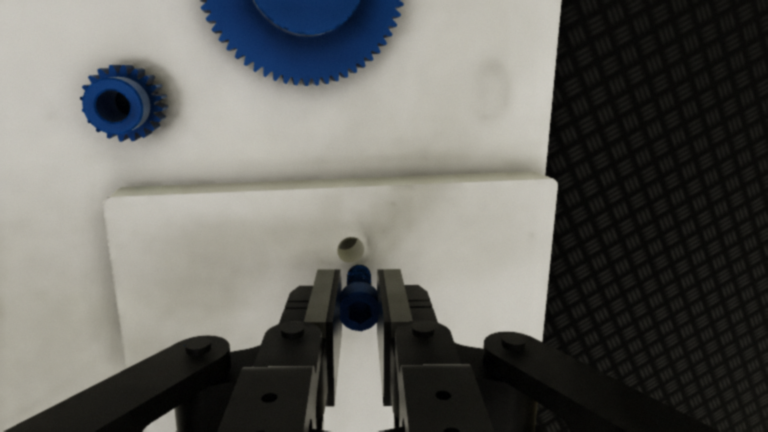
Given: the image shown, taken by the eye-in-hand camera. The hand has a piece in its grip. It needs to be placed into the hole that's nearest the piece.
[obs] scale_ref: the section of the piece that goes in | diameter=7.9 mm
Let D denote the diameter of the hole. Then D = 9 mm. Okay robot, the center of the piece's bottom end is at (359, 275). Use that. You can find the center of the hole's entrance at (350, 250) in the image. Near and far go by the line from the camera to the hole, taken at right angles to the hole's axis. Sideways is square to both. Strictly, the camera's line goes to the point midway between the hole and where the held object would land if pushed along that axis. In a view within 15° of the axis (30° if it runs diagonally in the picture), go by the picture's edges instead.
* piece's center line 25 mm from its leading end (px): (359, 307)
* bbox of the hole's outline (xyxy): [337, 237, 363, 262]
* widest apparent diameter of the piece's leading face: 24 px
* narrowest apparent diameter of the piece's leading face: 22 px
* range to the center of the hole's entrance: 17.8 cm
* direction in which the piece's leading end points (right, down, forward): [-0.05, -0.27, 0.96]
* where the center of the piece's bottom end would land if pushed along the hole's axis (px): (357, 270)

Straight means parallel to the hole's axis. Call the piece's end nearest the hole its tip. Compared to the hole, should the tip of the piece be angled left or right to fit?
Left.

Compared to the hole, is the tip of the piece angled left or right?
Right.

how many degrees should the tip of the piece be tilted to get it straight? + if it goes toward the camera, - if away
+3.8°

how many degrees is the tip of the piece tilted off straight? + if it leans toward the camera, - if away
-3.8°

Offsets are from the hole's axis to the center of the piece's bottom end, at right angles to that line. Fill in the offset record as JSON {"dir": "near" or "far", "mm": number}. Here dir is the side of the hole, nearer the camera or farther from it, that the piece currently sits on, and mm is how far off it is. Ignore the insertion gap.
{"dir": "far", "mm": 8}

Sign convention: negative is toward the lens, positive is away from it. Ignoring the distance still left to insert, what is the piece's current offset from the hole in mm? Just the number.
8
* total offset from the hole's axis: 8 mm
